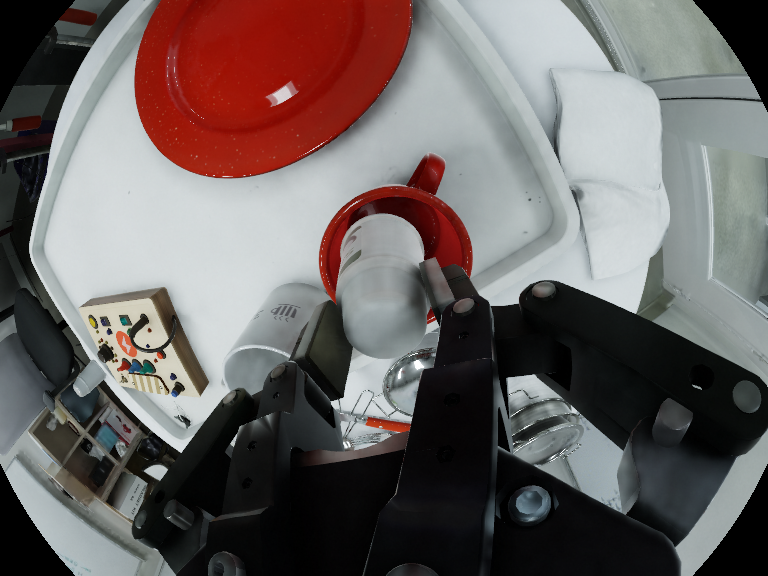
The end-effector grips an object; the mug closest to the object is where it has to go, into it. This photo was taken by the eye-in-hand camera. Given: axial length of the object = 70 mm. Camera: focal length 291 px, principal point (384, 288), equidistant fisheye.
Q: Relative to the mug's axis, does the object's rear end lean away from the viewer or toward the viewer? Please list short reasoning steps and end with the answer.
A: If it were straight, the object would be seen about 18° from end-on
It's seen about 23° from end-on
Its rear end leans 23 - 18 = 5° away from the viewer, so its leading end points toward the viewer
Answer: away
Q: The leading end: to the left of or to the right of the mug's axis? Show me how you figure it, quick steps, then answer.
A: Leading end at (382, 252), mug at (396, 266)
Gap along the axis ≈ 5.5 mm
Pushed straight in, it lands at (382, 249)
Its miss has a component of 13.7 px to the left
Scale that way ≈ 1.75 px/mm
Offset = 13.7 / 1.75 = 7.8 mm
Answer: left
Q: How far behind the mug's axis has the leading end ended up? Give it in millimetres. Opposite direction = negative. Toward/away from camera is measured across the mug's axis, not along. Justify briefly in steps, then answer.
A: Leading end at (382, 252), mug at (396, 266)
Gap along the axis ≈ 5.5 mm
Pushed straight in, it lands at (382, 249)
Its miss has a component of 17.1 px toward the viewer
Scale that way ≈ 1.65 px/mm
Offset = 17.1 / 1.65 = 10.4 mm
Answer: -10.4
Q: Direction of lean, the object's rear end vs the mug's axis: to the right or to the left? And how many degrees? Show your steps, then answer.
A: Leading end at (382, 252)
50 mm back along its center line: (384, 302)
If it were straight, that would be at (379, 293)
The difference has a component of 4.1 px to the right
At about 2.55 px/mm, that's 4.1 / 2.55 = 1.6 mm
Its rear end leans asin(1.6 / 50) = 2° that way, so its leading end points to the left
Answer: 2° right
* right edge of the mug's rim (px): (466, 266)
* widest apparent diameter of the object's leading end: 82 px
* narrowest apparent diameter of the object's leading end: 75 px
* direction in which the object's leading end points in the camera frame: [-0.02, -0.50, 0.87]
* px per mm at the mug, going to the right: 1.7
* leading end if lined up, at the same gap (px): (396, 270)
